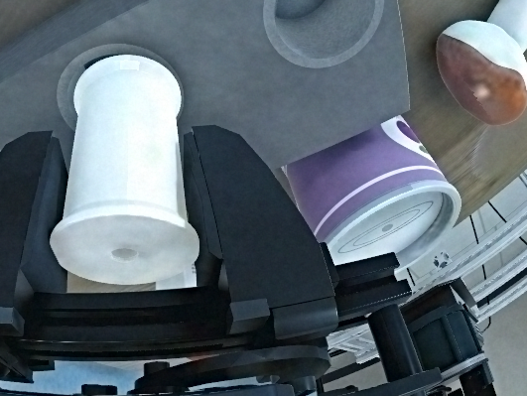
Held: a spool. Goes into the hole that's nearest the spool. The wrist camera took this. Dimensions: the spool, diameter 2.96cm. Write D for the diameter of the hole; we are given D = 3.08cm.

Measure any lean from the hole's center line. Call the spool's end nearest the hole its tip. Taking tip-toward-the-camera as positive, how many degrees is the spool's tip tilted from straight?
4.5 degrees
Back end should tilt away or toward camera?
toward
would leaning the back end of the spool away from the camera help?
no
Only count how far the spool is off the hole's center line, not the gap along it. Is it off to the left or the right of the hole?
right
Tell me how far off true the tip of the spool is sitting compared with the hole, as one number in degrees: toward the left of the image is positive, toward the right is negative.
1.7°
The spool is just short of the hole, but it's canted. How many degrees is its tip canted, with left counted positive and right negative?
+1.7°
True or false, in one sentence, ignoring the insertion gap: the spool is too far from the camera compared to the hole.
False, it is not too far from the camera.
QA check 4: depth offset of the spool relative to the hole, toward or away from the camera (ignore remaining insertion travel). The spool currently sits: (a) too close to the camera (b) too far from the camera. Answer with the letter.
a
